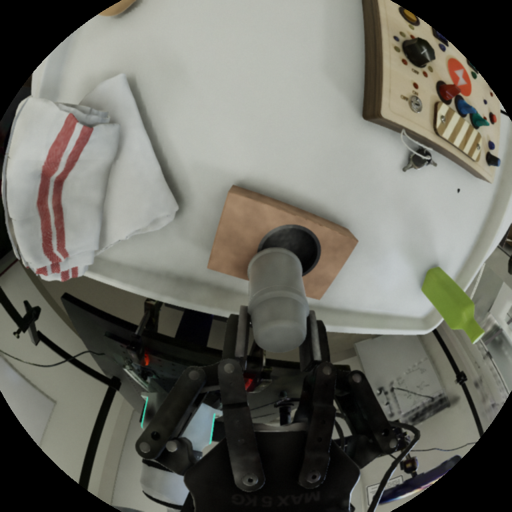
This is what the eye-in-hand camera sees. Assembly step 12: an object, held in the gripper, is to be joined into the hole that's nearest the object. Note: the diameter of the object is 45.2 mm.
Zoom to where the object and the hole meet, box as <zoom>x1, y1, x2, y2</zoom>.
<zoom>180, 200, 350, 370</zoom>
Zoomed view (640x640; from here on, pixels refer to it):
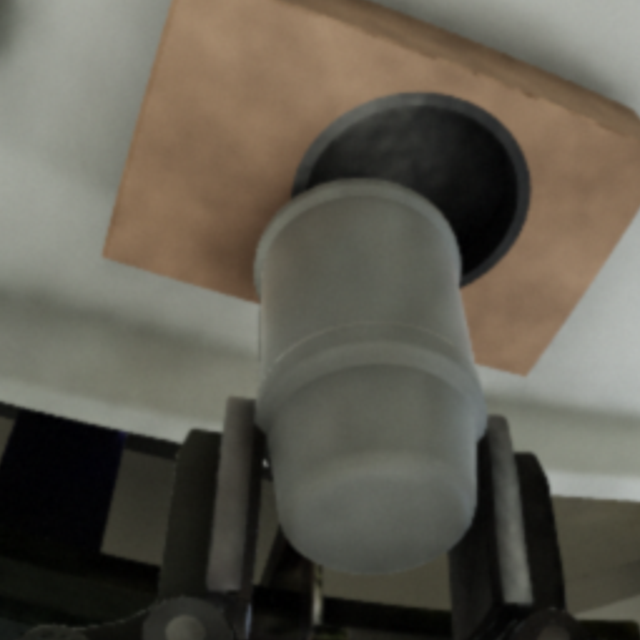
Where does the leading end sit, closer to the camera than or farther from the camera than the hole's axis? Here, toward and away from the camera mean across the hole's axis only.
Farther
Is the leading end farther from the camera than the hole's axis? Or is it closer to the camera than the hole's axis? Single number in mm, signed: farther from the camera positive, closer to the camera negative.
8.5
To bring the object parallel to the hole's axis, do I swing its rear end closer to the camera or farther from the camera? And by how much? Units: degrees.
Farther, 4°
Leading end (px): [357, 268]
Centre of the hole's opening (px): [412, 204]
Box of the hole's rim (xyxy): [305, 105, 518, 290]
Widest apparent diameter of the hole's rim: 215 px
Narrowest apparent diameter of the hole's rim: 183 px
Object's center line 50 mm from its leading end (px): [371, 428]
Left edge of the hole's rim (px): [306, 222]
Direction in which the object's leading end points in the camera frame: [0.03, -0.47, 0.88]
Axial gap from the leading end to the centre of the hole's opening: 8.9 mm
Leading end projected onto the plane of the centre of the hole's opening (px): [355, 245]
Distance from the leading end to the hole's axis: 16.7 mm
